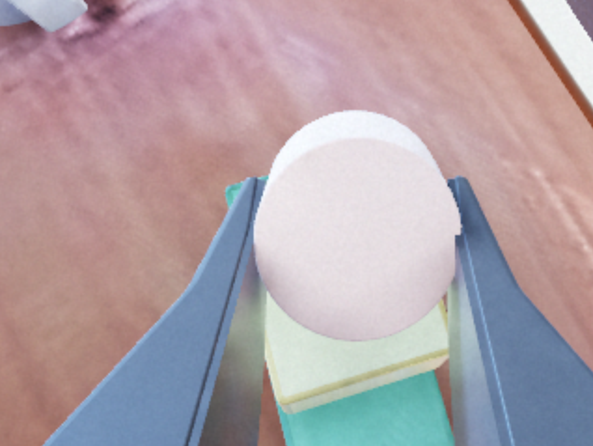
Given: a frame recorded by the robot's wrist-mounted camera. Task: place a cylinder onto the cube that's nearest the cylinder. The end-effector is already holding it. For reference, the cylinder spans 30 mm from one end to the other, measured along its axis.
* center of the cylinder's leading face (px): [354, 197]
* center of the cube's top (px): [345, 293]
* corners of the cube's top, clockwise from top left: [231, 236], [406, 184], [460, 351], [278, 410]
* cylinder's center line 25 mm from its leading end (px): [357, 232]
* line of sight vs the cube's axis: 8.7 deg
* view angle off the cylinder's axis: 11.1 deg
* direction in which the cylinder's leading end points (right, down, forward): [-0.07, -0.07, 1.00]
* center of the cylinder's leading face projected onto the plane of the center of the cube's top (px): [352, 212]
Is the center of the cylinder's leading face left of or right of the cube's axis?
right
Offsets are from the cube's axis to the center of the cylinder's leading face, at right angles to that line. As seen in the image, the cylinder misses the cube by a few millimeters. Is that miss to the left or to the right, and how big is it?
To the right, 1 mm
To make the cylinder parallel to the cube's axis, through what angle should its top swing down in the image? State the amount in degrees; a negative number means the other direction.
-24.2
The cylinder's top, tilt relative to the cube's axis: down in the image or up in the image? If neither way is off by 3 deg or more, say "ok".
down
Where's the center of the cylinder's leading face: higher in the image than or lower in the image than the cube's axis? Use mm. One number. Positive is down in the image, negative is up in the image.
-14
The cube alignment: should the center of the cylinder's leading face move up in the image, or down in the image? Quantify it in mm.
down, 14 mm
